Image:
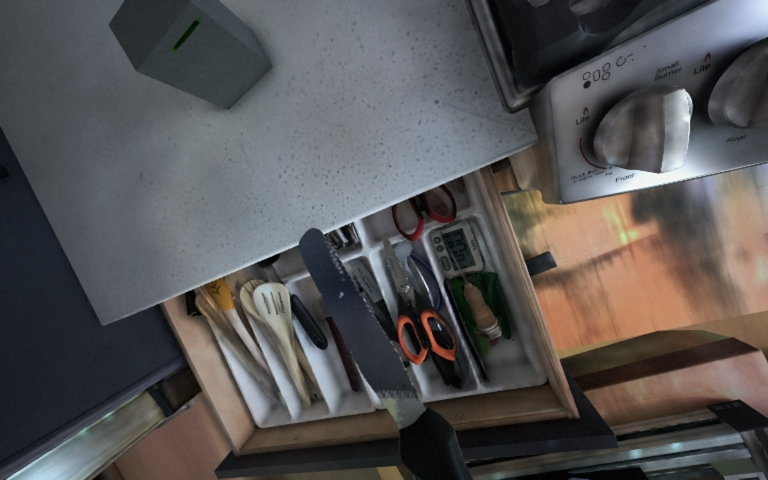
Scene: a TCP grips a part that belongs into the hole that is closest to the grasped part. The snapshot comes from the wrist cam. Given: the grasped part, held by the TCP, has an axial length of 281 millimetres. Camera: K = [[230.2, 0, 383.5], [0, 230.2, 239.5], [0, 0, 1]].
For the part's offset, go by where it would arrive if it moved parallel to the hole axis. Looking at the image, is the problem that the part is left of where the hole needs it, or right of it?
It's right of it.
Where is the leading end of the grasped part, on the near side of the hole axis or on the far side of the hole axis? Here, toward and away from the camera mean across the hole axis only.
far side
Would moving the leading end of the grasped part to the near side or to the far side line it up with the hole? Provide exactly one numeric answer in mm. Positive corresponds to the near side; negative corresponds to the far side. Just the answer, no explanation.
5
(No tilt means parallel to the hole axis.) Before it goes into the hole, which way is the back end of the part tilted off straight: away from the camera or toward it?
The back end is tilted 27° toward the camera.
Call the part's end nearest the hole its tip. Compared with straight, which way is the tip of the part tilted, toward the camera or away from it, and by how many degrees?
Away from the camera, 27°
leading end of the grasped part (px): [304, 233]
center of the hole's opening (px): [186, 35]
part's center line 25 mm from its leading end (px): [318, 256]
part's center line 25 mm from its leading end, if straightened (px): [320, 260]
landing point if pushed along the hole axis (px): [191, 40]
